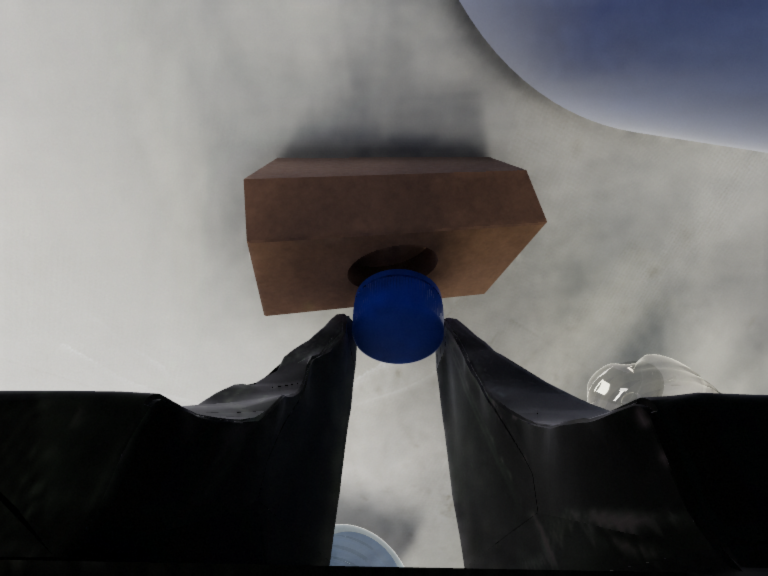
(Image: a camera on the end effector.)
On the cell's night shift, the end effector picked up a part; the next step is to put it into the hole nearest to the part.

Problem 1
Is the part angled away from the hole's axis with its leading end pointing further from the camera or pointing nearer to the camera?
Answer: Further

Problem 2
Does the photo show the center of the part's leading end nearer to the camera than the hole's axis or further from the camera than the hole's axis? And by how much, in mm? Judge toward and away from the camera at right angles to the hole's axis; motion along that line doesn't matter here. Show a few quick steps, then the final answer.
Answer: Leading end at (398, 302), hole at (392, 269)
Gap along the axis ≈ 8.9 mm
Pushed straight in, it lands at (393, 278)
Its miss has a component of 9.1 px further from the camera
Scale that way ≈ 1.29 px/mm
Offset = 9.1 / 1.29 = 7.1 mm
Answer: Further, 7.1 mm

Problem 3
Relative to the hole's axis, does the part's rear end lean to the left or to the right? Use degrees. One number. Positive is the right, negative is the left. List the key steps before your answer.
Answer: Leading end at (398, 302)
10 mm back along its center line: (398, 324)
If it were straight, that would be at (404, 329)
The difference has a component of 4.4 px to the left
At about 3.1 px/mm, that's 4.4 / 3.1 = 1.4 mm
Its rear end leans asin(1.4 / 10) = 8° that way, so its leading end points to the right
Answer: -8

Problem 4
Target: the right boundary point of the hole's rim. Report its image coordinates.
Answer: (437, 259)

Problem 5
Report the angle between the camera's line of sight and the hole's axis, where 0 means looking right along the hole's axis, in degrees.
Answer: 64°

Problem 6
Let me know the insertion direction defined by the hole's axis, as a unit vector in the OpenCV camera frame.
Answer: [-0.18, -0.89, 0.41]

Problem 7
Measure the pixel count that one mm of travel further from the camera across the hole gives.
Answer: 1.4
